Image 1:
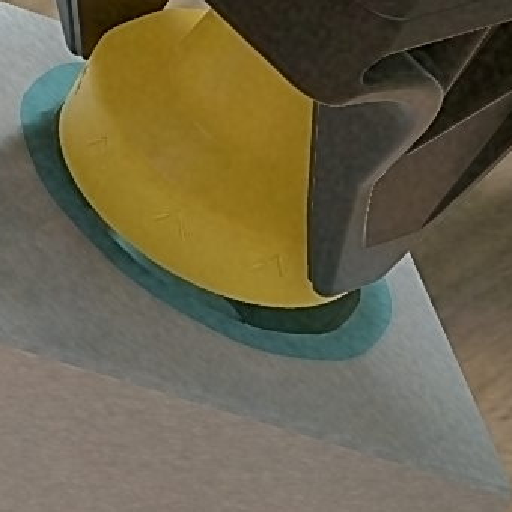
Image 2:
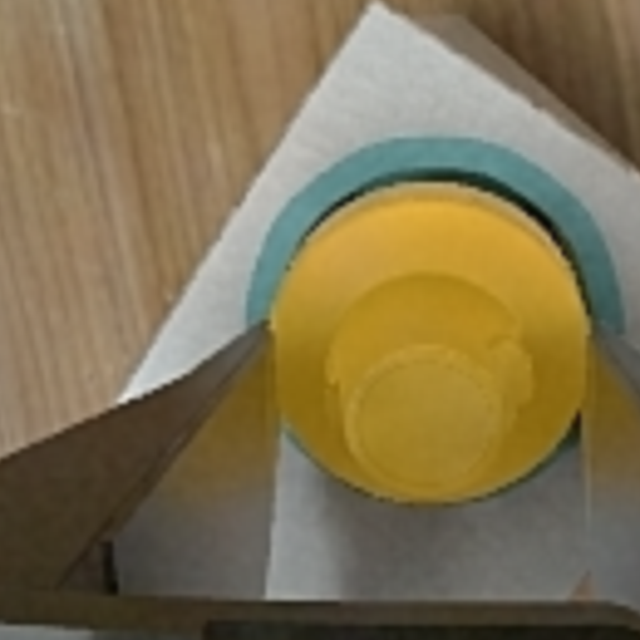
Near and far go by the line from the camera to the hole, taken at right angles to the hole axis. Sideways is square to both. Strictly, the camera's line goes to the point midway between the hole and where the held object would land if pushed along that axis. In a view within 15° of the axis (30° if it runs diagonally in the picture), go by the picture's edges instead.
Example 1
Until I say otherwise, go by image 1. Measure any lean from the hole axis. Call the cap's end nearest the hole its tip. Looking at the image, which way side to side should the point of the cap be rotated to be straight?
Left
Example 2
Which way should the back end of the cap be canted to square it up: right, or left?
It should be canted right.
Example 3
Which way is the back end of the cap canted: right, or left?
It's canted left.
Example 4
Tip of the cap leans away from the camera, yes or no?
Yes
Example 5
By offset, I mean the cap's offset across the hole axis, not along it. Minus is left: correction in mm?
0.8 mm
